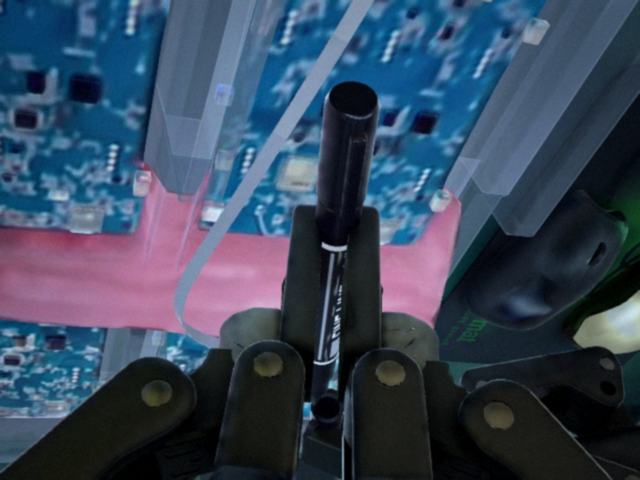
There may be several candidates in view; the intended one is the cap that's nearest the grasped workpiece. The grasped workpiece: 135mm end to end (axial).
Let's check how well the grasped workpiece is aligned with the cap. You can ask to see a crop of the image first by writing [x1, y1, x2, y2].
[270, 330, 370, 430]
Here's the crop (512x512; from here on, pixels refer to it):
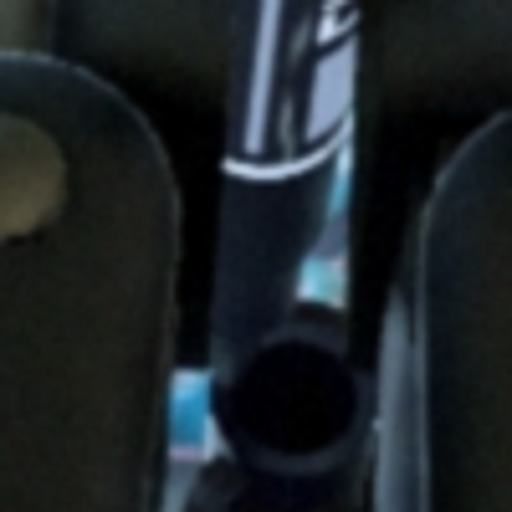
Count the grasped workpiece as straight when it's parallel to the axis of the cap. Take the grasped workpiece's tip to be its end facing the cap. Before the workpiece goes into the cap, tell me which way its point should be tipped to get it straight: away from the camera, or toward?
Toward
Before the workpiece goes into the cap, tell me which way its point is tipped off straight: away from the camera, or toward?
Away
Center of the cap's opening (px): [294, 397]
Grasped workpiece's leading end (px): [225, 380]
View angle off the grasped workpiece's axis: 23°
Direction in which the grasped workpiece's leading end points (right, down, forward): [-0.06, 0.58, 0.81]
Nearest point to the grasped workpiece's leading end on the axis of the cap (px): [295, 391]
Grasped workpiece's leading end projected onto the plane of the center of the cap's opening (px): [224, 386]
